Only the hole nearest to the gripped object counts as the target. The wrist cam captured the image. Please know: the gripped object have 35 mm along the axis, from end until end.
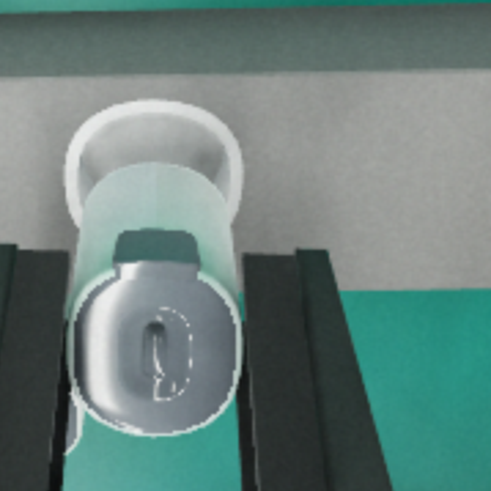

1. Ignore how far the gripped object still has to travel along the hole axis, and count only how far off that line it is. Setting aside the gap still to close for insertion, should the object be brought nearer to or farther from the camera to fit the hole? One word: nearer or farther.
nearer
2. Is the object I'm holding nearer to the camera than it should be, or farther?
It's farther than it should be.
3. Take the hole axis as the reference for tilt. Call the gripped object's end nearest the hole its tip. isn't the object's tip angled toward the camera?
no
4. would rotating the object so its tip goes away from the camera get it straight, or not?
no
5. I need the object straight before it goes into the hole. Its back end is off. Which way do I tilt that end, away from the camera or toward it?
Away from the camera.
